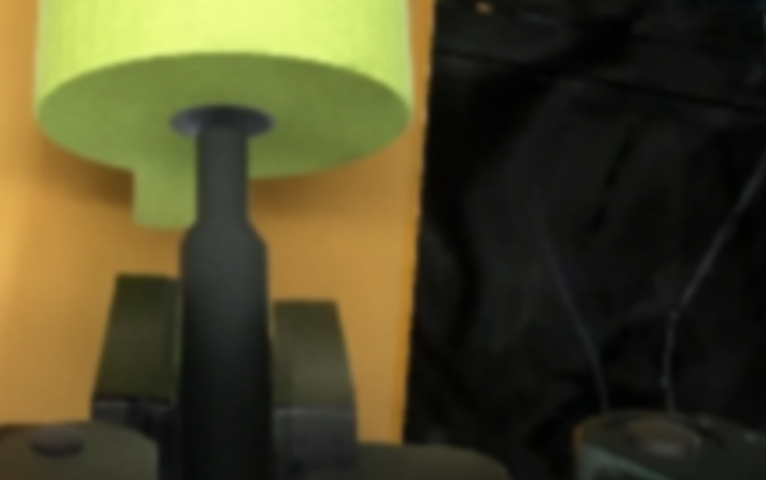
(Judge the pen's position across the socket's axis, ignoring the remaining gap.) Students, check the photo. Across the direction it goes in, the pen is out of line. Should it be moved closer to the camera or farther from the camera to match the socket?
Farther
